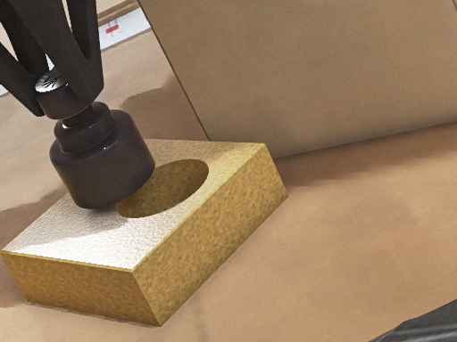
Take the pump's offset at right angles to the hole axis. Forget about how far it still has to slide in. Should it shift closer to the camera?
Yes
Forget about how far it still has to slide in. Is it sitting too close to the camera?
No
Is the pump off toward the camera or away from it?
away
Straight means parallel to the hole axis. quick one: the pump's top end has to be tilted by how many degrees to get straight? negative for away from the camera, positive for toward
-4°
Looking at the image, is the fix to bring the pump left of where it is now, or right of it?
The fix is to bring it right.
